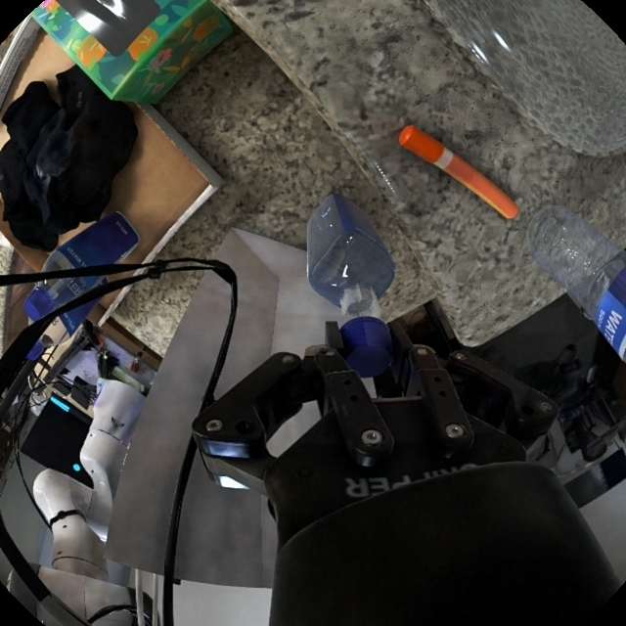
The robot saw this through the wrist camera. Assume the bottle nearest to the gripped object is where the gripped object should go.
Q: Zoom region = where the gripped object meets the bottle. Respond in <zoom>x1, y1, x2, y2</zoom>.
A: <zoom>300, 250, 430, 380</zoom>
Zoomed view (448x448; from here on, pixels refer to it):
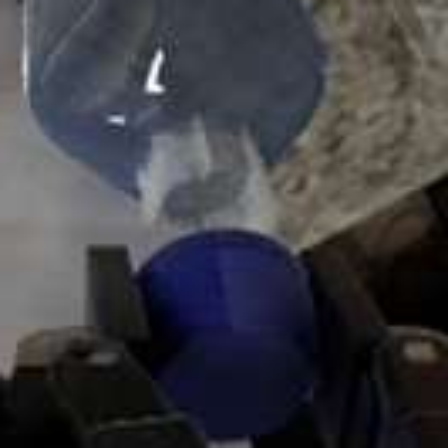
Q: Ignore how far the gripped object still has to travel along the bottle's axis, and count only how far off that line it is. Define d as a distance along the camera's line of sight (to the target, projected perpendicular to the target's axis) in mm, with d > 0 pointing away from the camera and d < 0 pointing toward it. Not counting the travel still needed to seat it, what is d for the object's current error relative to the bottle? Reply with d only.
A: -4.7
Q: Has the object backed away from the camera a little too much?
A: No
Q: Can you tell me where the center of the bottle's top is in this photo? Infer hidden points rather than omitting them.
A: (212, 218)
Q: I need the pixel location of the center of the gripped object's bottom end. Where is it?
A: (216, 298)
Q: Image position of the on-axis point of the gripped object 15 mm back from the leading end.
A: (228, 360)
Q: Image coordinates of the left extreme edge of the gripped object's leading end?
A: (126, 317)
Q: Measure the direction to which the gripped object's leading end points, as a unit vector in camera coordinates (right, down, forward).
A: [0.01, -0.60, 0.80]
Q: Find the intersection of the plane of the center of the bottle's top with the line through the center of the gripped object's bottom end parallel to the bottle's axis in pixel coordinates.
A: (197, 202)
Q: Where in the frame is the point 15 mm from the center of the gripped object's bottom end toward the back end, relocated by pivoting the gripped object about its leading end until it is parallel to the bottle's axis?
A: (229, 363)
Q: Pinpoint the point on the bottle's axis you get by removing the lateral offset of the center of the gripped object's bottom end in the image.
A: (233, 314)
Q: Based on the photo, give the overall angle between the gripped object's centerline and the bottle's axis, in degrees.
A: 3°
